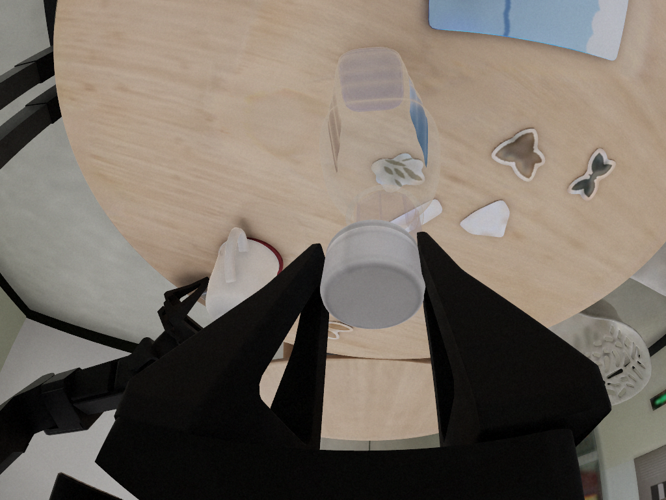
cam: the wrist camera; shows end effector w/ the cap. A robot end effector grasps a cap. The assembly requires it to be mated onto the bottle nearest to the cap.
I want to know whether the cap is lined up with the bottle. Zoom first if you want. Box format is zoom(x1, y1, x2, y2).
zoom(270, 140, 460, 330)
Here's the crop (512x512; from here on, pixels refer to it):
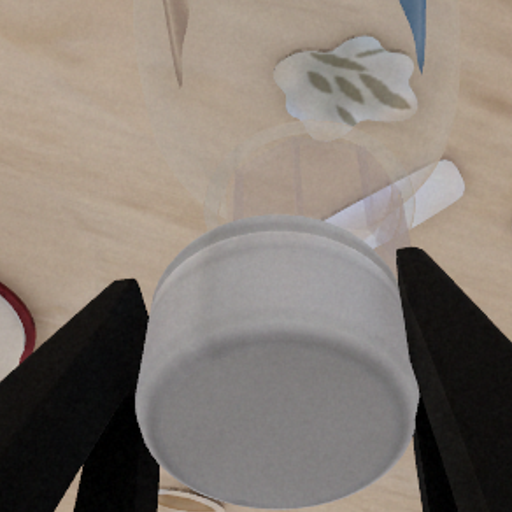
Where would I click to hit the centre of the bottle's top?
(317, 286)
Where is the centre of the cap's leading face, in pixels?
(277, 307)
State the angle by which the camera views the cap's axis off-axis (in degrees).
40.4°
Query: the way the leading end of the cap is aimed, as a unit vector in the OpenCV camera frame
[0.09, -0.64, 0.76]
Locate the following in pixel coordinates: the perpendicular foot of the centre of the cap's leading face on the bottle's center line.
(320, 327)
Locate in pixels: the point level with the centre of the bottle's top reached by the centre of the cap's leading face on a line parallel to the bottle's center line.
(277, 266)
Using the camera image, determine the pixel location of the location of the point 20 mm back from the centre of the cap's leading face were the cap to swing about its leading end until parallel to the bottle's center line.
(279, 435)
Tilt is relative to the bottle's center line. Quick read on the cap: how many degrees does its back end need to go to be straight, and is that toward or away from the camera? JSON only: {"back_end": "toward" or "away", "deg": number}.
{"back_end": "away", "deg": 6.9}
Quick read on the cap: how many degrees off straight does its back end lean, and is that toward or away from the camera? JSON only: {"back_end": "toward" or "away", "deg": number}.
{"back_end": "toward", "deg": 6.9}
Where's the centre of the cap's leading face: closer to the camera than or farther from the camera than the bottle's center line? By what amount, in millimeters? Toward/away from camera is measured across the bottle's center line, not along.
closer, 4.2 mm
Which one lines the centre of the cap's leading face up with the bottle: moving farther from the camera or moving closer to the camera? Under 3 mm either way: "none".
farther
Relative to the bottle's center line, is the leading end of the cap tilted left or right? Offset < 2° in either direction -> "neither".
neither
